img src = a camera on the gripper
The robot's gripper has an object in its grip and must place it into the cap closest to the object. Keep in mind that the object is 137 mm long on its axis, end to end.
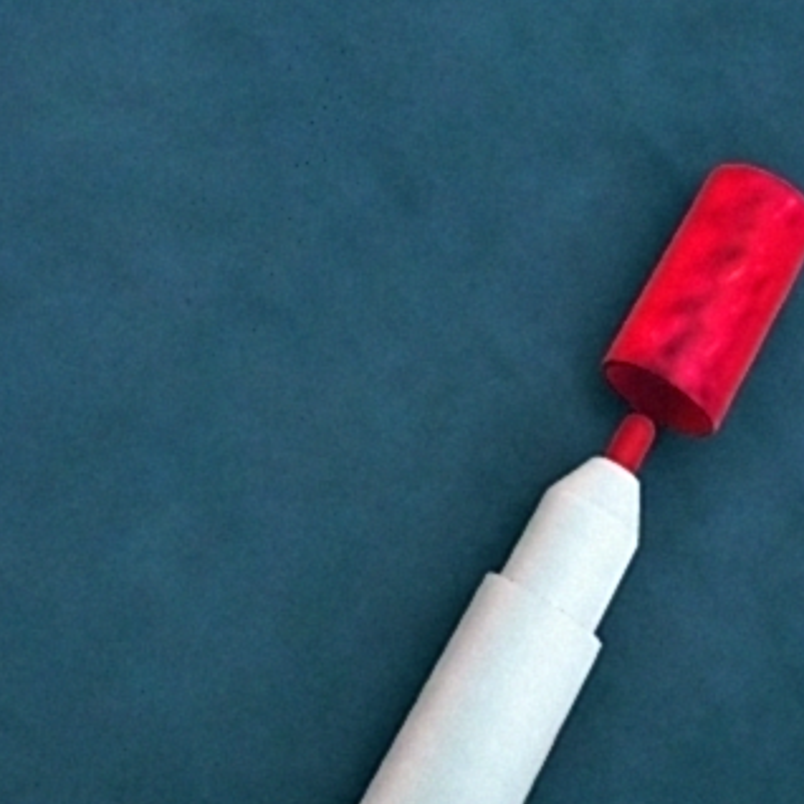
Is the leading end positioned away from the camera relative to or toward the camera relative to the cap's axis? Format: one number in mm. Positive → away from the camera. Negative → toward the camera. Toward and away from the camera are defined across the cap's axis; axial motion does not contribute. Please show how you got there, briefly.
Leading end at x=644, y=418, cap at x=656, y=400
Gap along the axis ≈ 2.8 mm
Pushed straight in, it lands at x=654, y=398
Its miss has a component of 1.1 px toward the camera
Scale that way ≈ 2.62 px/mm
Offset = 1.1 / 2.62 = 0.4 mm
Answer: -0.4
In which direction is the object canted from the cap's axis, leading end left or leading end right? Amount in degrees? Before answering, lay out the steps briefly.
Leading end at x=644, y=418
30 mm back along its center line: x=516, y=661
If it were straight, that would be at x=512, y=658
The difference has a component of 4.5 px right
At about 9.52 px/mm, that's 4.5 / 9.52 = 0.5 mm
Its back end leans asin(0.5 / 30) = 1° that way, so its leading end points left
Answer: Left, 1°
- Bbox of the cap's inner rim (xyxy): [607, 366, 706, 433]
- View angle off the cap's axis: 72°
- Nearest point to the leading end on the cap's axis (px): x=645, y=420
